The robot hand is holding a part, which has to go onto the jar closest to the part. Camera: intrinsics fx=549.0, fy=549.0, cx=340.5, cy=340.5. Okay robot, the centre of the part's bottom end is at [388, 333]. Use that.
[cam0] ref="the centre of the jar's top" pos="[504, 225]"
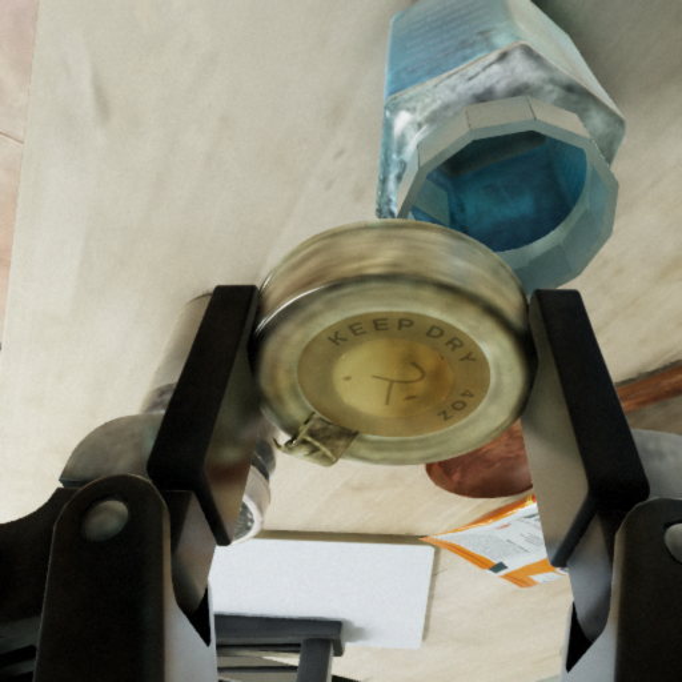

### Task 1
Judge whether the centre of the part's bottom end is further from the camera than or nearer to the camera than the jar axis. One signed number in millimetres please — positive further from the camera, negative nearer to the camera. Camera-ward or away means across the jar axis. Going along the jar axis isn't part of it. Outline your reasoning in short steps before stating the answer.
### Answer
Leading end at [388, 333], jar at [504, 225]
Gap along the axis ≈ 24.3 mm
Pushed straight on, it lands at [390, 255]
Its miss has a component of 13.8 px further from the camera
Scale that way ≈ 4.09 px/mm
Offset = 13.8 / 4.09 = 3.4 mm
=> +3.4

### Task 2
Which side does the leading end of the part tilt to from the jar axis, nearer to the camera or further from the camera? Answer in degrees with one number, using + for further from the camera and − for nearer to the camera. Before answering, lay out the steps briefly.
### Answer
If it were straight, the part would be seen about 43° from end-on
It's seen about 44° from end-on
Its tail end leans 44 - 43 = 1° further from the camera, so its leading end points nearer to the camera
=> -1

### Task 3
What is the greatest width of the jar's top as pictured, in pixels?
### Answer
226 px

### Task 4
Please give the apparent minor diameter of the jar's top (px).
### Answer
180 px

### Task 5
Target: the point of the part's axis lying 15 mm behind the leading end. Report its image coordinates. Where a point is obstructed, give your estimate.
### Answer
[388, 398]

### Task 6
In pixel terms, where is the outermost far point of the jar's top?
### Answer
[505, 306]

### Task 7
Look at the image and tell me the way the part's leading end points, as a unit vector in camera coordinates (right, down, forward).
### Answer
[0.07, -0.70, 0.71]

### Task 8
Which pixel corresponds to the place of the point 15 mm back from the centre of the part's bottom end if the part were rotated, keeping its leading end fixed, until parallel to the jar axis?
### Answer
[387, 397]
